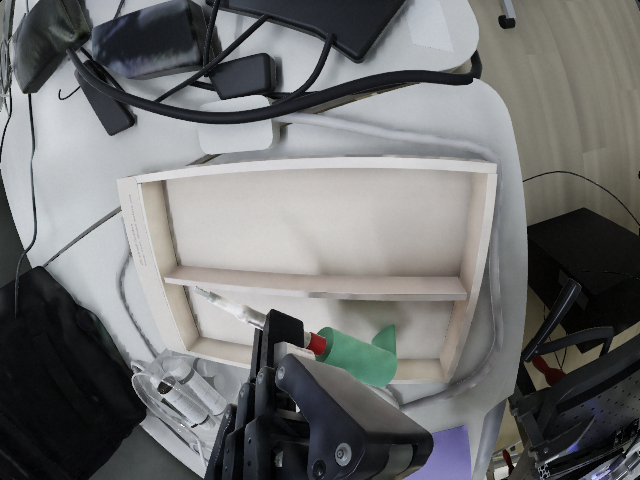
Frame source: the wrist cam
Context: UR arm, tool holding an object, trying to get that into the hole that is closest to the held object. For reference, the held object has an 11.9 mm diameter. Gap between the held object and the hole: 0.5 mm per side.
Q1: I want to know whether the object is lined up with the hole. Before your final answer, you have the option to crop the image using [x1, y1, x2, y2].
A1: [280, 310, 380, 410]
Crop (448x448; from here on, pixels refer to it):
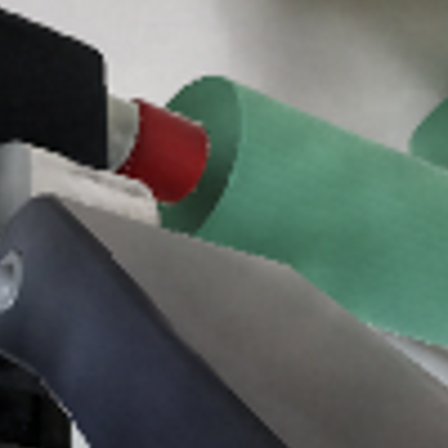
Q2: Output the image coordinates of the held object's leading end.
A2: [191, 167]
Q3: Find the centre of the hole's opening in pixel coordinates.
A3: [181, 163]
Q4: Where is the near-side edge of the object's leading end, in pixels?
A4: [211, 175]
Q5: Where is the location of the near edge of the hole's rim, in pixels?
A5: [203, 172]
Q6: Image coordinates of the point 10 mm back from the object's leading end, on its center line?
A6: [128, 142]
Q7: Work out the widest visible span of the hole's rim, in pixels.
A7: 92 px
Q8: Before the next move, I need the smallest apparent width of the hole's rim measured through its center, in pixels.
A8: 46 px
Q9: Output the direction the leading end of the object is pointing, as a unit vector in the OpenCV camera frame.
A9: [0.82, 0.48, 0.32]
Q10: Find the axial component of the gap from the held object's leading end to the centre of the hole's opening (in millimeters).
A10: 2 mm
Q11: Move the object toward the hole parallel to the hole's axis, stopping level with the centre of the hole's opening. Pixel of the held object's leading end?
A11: [205, 172]
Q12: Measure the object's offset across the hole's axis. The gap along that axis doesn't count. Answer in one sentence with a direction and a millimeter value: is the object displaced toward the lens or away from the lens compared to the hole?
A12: It is displaced 7 mm toward the lens.
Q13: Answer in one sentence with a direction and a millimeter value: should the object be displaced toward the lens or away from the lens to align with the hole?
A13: It should be displaced 7 mm away from the lens.
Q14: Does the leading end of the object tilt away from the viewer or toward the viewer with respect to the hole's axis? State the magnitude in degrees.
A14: toward, 1 degree
